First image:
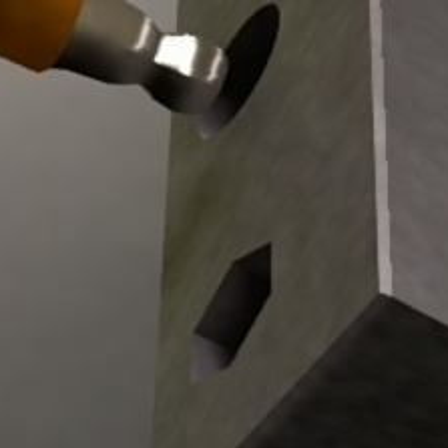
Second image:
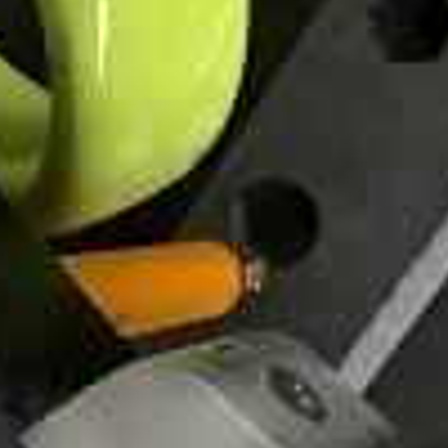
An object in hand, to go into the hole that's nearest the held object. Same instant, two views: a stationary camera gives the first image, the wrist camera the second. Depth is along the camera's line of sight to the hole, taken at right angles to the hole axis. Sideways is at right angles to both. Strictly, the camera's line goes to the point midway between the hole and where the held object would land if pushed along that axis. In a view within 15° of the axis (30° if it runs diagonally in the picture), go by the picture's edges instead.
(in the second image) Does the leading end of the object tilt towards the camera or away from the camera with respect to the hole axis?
Towards

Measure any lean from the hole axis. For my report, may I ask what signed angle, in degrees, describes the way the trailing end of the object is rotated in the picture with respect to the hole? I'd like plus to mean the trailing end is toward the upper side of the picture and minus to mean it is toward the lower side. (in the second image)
+5°

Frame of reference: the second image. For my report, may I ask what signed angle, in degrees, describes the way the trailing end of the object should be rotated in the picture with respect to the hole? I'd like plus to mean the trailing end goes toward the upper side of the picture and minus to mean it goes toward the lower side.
-5°

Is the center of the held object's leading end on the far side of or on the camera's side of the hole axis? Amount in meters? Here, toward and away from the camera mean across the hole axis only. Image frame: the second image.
0.0037 m to the far side

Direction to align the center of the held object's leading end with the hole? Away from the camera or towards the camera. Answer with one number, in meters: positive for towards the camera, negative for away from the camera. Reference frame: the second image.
0.0037

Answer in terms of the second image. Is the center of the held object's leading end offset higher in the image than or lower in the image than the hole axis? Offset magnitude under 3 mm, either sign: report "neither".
Lower
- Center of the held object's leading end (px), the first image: (215, 86)
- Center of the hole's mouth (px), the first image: (238, 70)
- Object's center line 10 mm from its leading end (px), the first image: (80, 27)
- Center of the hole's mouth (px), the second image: (275, 223)
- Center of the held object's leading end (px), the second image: (250, 269)
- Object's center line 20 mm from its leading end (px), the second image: (165, 285)
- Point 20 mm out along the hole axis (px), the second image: (207, 247)
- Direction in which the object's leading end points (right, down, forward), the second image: [0.43, -0.11, 0.90]
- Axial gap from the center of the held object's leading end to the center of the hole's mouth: 0.0025 m
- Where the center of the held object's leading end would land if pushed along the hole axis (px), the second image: (258, 266)
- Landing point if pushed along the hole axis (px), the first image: (246, 102)

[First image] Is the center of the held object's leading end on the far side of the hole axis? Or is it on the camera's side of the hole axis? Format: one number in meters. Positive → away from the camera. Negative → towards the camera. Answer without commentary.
-0.0050

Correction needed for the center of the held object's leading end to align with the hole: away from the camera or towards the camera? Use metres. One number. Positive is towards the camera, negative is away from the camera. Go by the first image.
-0.0050
